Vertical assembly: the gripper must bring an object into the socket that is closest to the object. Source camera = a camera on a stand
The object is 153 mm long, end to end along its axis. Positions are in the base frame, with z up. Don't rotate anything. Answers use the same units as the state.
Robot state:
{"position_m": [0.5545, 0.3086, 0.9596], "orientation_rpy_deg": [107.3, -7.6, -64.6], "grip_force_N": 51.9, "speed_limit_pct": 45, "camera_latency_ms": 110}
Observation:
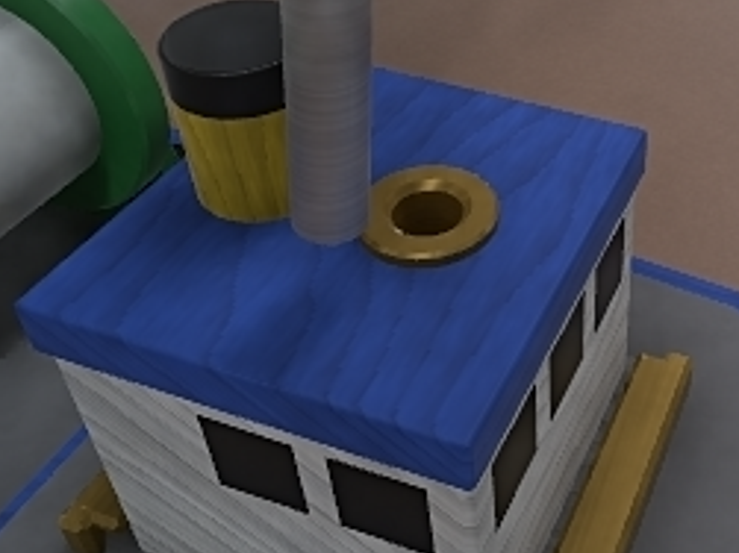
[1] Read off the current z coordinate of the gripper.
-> 0.9596 m
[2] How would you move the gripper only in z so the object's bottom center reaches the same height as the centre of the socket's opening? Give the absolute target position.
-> [0.5545, 0.3086, 0.9537]
